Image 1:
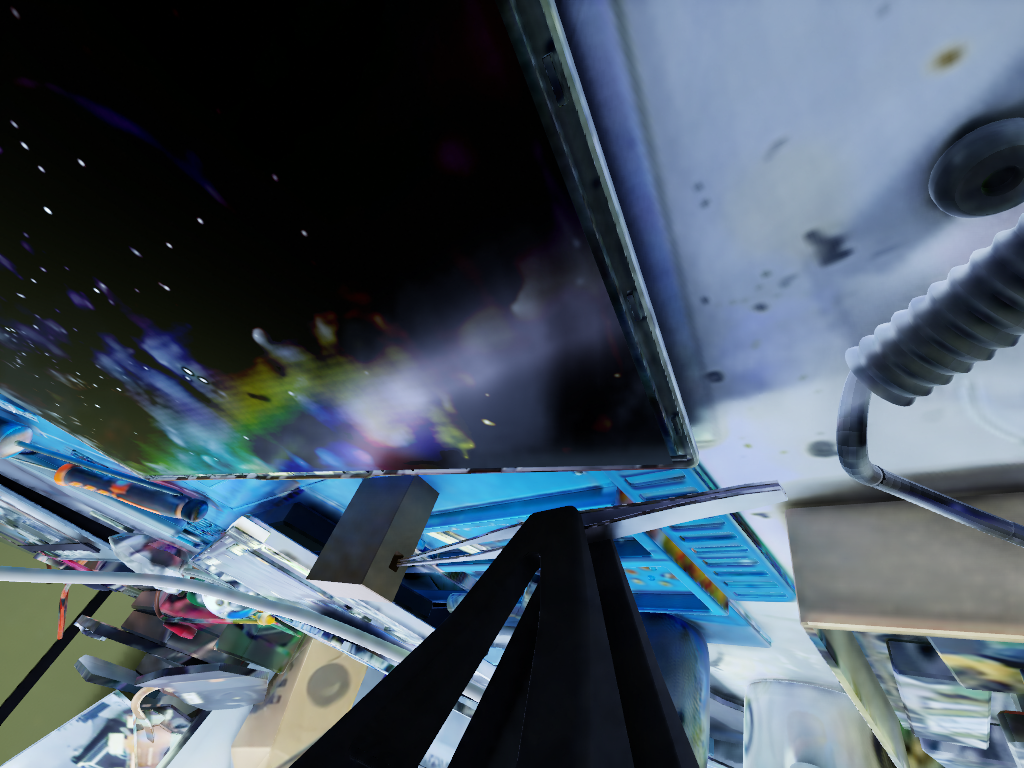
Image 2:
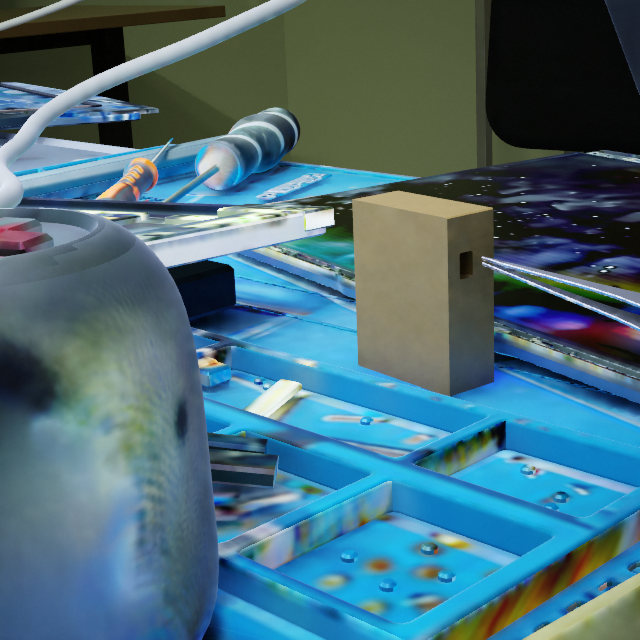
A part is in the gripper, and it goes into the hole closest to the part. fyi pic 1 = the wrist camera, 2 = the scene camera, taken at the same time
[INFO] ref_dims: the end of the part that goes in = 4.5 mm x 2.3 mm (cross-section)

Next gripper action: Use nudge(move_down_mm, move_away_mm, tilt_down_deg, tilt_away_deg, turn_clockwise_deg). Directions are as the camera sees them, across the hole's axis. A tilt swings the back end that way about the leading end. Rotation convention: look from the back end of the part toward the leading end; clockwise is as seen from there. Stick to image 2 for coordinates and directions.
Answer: nudge(1.8, -1.3, -4, -7, 9)

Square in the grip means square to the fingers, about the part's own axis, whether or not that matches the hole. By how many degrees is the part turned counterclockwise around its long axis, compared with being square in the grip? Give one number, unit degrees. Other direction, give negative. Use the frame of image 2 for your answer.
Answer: 15.4

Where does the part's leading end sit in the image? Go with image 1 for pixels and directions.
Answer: x=397, y=562

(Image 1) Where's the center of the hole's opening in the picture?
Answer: x=396, y=561

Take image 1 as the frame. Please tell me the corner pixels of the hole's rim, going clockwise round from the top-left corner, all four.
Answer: x=396, y=550, x=404, y=555, x=396, y=572, x=388, y=567

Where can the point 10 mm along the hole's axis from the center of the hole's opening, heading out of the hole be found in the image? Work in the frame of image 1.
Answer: x=415, y=562

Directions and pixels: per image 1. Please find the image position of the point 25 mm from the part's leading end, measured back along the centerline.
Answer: x=447, y=553

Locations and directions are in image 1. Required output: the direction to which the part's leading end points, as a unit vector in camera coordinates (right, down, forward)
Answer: [-0.77, 0.34, 0.54]

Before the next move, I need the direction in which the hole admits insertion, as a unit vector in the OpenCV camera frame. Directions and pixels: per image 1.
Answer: [-0.80, 0.20, 0.57]

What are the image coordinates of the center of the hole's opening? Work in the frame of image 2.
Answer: x=466, y=265

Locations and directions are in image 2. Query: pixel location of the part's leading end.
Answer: x=482, y=260

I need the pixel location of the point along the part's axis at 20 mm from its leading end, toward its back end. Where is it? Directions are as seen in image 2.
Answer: x=551, y=282

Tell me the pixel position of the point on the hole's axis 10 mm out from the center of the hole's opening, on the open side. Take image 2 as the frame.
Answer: x=496, y=272

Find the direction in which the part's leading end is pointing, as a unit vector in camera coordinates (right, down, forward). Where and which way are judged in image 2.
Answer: [-0.69, -0.28, 0.67]

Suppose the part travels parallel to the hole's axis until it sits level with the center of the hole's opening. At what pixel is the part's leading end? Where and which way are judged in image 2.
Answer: x=471, y=258

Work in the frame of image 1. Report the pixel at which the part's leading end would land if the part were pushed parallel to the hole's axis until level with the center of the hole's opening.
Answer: x=391, y=562

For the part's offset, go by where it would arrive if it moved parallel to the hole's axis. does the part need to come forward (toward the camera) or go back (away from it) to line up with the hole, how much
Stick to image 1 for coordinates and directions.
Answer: back, 2 mm

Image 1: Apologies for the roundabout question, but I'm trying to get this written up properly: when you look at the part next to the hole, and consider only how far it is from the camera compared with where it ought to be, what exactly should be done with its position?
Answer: Move it farther from the camera
